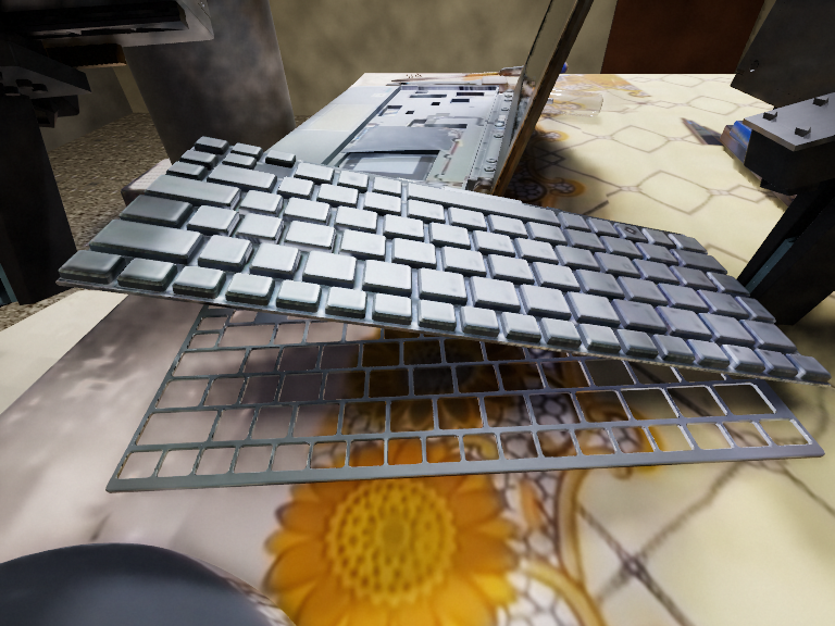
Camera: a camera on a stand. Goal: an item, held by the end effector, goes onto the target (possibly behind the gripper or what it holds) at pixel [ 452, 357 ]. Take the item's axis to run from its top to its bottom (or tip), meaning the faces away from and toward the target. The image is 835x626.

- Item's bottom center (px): (479, 250)
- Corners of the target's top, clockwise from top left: (208, 293), (674, 271), (830, 456), (100, 493)
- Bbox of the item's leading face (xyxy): [56, 141, 828, 388]
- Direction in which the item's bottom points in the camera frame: [-0.21, 0.73, 0.65]
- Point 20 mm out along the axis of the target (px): (453, 325)
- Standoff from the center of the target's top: 44.7 mm
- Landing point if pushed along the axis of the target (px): (473, 327)
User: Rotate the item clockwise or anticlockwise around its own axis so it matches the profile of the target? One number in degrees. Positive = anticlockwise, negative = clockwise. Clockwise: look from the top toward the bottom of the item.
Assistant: 0
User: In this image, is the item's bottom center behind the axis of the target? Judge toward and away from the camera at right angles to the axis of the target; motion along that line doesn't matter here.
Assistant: Yes
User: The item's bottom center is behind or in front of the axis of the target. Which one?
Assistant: Behind
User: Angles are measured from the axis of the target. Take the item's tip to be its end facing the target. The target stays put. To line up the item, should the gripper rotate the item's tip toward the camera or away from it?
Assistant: Rotate the tip 2° away from the camera.
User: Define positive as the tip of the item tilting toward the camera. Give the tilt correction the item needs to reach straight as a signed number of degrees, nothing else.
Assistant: -2
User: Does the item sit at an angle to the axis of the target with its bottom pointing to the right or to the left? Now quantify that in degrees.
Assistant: 14° left
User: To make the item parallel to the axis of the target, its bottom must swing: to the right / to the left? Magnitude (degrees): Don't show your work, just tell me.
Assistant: 14° right
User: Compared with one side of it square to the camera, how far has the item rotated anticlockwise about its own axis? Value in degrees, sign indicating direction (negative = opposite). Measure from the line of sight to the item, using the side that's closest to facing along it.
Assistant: 19
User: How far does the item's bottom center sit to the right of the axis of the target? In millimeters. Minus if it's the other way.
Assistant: 9.0
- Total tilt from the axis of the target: 14°
